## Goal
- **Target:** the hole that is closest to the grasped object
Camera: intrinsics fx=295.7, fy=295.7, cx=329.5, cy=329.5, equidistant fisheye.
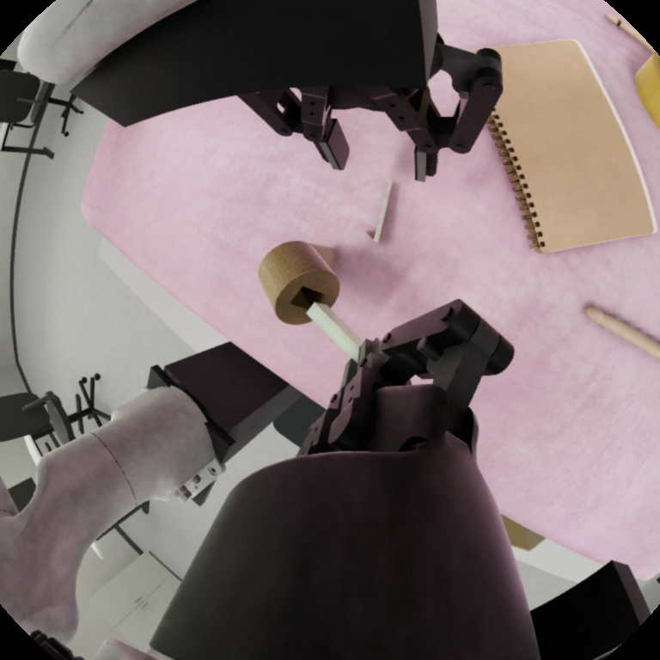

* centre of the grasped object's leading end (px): (316, 309)
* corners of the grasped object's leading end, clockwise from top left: (314, 301), (327, 304), (319, 315), (305, 313)
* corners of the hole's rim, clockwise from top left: (302, 286), (327, 295), (314, 311), (289, 303)
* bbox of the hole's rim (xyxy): [289, 286, 327, 311]
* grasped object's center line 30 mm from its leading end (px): (347, 337)
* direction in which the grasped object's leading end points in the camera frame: [-0.68, -0.65, 0.34]
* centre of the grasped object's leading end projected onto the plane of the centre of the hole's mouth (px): (313, 303)
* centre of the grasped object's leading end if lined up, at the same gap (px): (312, 305)
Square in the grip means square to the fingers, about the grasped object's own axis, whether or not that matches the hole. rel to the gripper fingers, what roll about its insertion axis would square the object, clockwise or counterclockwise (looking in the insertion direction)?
counterclockwise
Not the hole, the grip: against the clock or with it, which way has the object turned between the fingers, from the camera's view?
with
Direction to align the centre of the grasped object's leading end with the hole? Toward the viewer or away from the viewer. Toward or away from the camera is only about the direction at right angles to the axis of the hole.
toward
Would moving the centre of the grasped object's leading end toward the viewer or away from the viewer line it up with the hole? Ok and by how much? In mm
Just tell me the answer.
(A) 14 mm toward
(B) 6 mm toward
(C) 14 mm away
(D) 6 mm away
B
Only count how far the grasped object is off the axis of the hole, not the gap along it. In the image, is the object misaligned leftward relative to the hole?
No
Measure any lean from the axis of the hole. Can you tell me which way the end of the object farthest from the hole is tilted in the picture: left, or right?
Right
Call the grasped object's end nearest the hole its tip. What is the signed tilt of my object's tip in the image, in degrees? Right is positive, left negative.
-13°
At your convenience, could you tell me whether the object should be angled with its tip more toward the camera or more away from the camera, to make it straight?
Away
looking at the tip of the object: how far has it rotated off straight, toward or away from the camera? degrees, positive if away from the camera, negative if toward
-13°
